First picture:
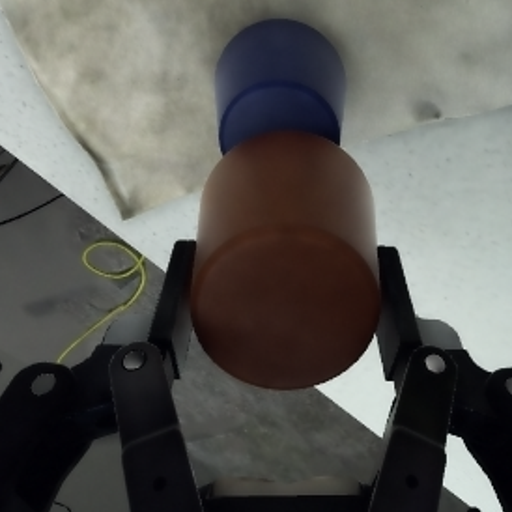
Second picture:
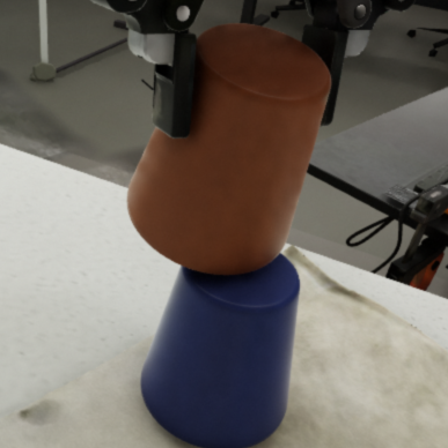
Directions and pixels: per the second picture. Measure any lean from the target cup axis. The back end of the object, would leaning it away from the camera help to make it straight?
Yes
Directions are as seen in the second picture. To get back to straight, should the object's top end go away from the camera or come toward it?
Away
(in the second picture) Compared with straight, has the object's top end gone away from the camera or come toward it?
Toward
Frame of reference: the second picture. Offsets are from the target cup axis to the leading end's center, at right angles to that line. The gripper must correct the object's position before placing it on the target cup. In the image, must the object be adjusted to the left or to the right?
To the right
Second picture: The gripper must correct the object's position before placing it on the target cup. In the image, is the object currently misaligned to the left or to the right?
To the left
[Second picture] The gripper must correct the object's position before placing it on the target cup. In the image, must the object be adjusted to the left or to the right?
To the right
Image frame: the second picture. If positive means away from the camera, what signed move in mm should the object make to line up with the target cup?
-23.2 mm
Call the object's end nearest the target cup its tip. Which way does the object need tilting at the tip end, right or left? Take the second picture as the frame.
Right
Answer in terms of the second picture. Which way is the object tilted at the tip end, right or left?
Left
